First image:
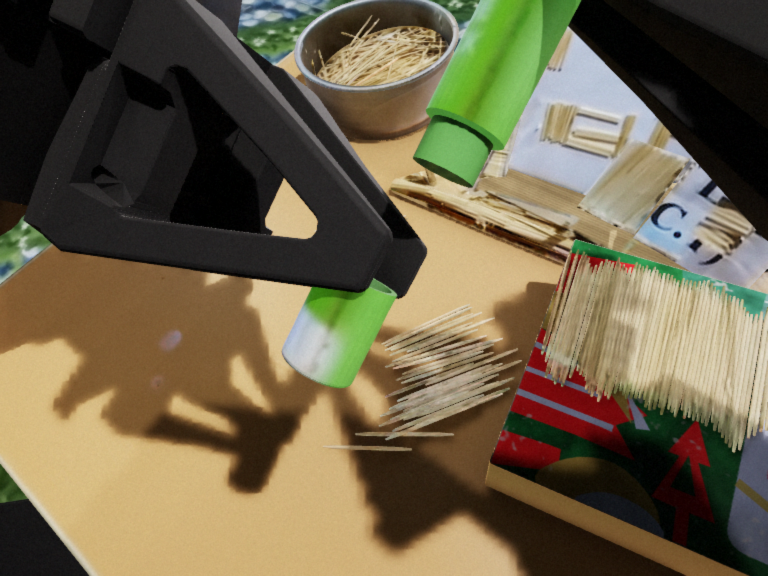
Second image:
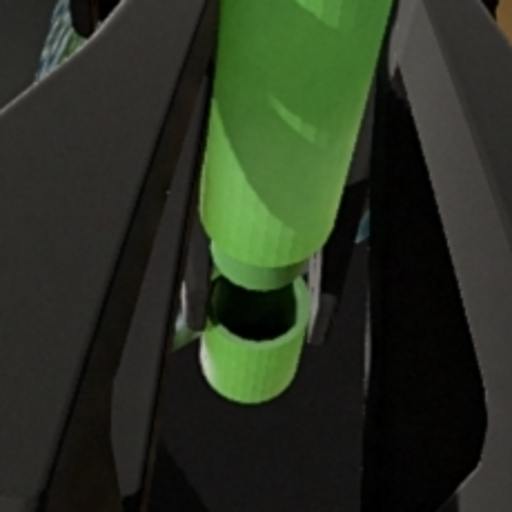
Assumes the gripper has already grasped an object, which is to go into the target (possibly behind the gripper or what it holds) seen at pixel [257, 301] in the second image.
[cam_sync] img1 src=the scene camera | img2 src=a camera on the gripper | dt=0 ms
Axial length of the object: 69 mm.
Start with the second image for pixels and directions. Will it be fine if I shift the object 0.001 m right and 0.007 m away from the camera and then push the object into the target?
Yes. It's already straight, so go ahead.
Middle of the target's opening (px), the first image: [361, 277]
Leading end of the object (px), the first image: [442, 173]
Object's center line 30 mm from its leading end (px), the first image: [507, 44]
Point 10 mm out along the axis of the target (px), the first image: [380, 239]
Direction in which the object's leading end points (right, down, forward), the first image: [-0.45, 0.89, 0.12]
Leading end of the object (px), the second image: [260, 247]
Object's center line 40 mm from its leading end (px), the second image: [290, 65]
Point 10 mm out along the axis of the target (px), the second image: [261, 272]
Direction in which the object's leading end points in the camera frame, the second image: [-0.10, 0.56, 0.82]
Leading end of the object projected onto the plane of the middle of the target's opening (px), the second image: [247, 336]
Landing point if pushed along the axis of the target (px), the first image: [382, 290]
